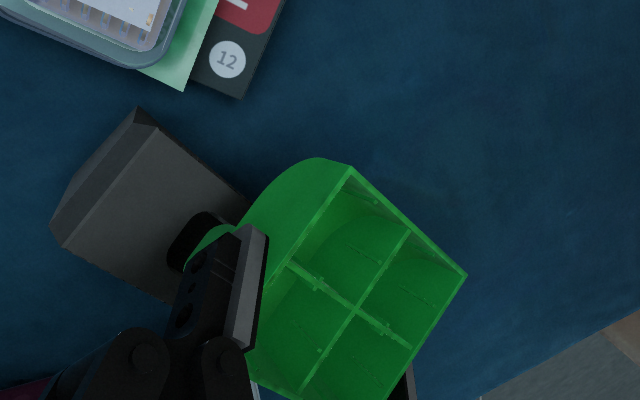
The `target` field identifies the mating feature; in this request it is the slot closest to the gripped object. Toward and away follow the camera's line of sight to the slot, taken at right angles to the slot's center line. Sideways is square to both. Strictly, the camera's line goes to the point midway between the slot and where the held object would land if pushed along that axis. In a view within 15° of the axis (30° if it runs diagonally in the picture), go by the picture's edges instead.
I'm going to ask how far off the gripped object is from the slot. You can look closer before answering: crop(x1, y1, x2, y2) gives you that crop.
crop(30, 10, 420, 400)
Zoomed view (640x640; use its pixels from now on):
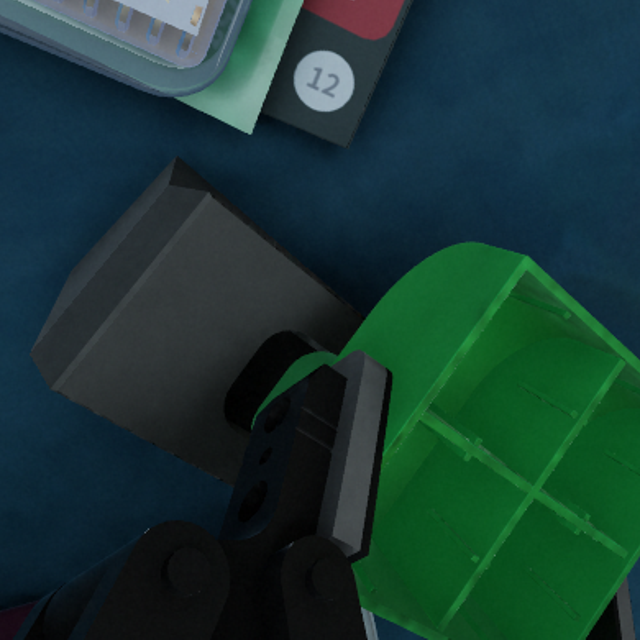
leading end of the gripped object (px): [370, 447]
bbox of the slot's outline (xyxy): [223, 330, 423, 506]
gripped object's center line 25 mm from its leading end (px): [410, 490]
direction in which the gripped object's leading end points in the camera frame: [-0.46, -0.21, 0.86]
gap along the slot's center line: 20.1 mm
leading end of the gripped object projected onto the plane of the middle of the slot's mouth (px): [333, 423]
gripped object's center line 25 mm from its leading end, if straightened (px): [426, 485]
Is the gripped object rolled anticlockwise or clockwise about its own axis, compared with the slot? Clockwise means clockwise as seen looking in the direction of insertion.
anticlockwise
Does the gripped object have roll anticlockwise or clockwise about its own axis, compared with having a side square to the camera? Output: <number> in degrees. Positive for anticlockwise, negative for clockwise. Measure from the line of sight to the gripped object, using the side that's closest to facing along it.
12.6
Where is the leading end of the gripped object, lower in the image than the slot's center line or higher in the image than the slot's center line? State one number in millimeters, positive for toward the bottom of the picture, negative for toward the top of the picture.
-0.1
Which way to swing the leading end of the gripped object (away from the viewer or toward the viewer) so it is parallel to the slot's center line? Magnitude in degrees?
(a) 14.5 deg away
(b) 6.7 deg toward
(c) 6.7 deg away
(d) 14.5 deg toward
b
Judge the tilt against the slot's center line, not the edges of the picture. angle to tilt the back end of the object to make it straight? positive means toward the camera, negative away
-6.7°
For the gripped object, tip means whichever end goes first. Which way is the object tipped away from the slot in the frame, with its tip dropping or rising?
rising
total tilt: 9.3 deg
